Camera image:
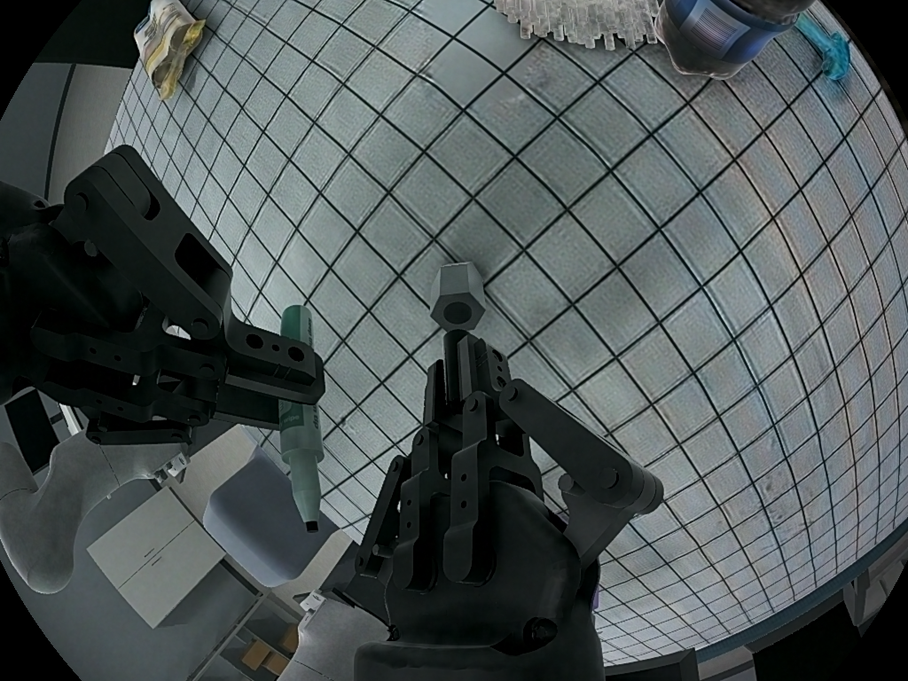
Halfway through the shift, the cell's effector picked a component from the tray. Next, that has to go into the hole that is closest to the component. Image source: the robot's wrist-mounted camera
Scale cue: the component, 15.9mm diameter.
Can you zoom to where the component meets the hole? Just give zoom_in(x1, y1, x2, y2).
zoom_in(370, 260, 560, 450)
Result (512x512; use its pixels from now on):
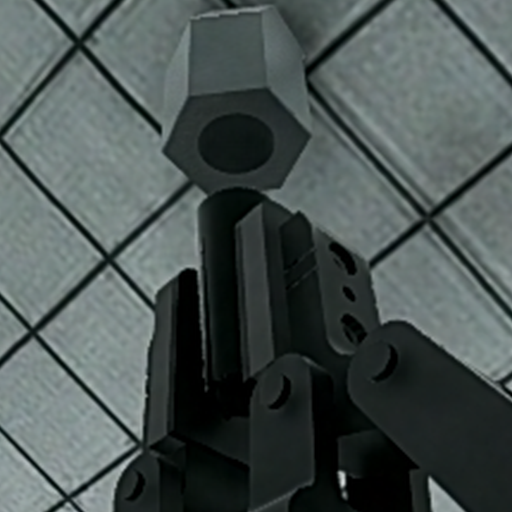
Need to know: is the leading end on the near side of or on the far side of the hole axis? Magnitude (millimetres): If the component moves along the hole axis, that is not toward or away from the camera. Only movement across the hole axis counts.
near side, 2 mm
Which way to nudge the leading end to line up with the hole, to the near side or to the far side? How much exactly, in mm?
far side, 2 mm
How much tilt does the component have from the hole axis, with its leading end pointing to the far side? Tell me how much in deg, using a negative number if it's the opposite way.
-0.7
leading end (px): [236, 216]
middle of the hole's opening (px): [236, 144]
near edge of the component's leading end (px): [235, 185]
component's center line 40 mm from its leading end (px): [247, 387]
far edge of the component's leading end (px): [237, 245]
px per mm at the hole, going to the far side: 3.7
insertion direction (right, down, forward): [-0.01, -0.69, 0.73]
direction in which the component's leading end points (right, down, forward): [-0.04, -0.69, 0.72]
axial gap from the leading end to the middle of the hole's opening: 25 mm
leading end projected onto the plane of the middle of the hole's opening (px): [233, 136]
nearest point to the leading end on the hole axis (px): [239, 225]
